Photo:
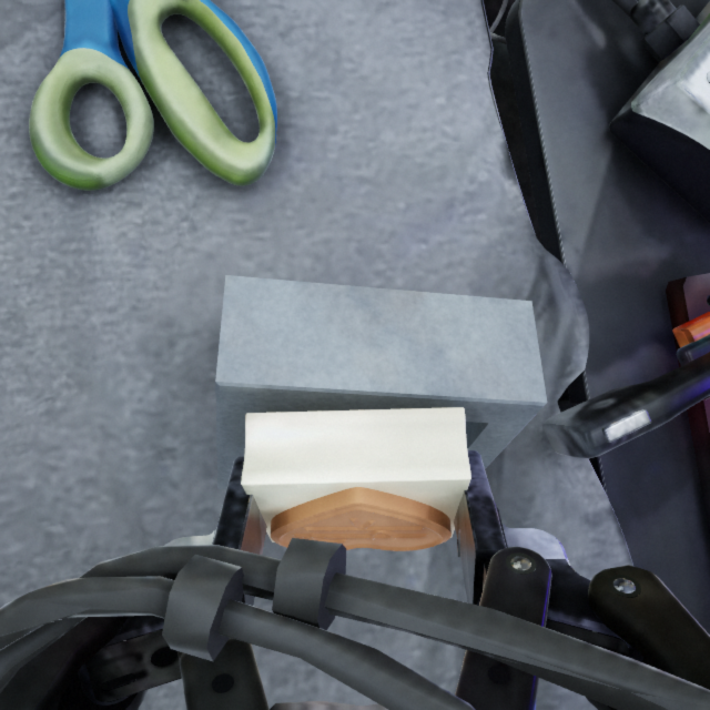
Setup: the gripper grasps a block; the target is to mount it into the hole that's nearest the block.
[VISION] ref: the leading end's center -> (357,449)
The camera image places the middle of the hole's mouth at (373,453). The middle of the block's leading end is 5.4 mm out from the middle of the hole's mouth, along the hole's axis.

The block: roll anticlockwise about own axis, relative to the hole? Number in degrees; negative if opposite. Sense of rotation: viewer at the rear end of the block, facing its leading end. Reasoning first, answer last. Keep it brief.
Across its leading end, its midline runs from (261,451) to (454,447)
Matched to the hole, that would run from (260,444) to (451,453)
So it's rolled about 11° anticlockwise
Answer: 11

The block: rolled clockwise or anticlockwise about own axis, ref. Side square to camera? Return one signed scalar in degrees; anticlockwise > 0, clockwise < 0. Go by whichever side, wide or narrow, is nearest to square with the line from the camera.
1

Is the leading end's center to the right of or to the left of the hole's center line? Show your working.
Leading end at (357,449), hole at (373,453)
Gap along the axis ≈ 5.4 mm
Pushed straight in, it lands at (357,430)
Its miss has a component of 15.4 px to the left
Scale that way ≈ 3.59 px/mm
Offset = 15.4 / 3.59 = 4.3 mm
Answer: Left

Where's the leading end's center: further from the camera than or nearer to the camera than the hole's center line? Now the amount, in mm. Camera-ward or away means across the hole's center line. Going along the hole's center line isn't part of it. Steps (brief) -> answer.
Leading end at (357,449), hole at (373,453)
Gap along the axis ≈ 5.4 mm
Pushed straight in, it lands at (357,430)
Its miss has a component of 23.1 px nearer to the camera
Scale that way ≈ 1.35 px/mm
Offset = 23.1 / 1.35 = 17.1 mm
Answer: 17.1 mm nearer
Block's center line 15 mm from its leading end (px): (358,504)
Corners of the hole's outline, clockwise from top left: (290,411), (489,422), (437,485), (276,478)
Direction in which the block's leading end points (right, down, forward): [-0.01, -0.87, 0.48]
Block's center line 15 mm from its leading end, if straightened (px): (358,504)
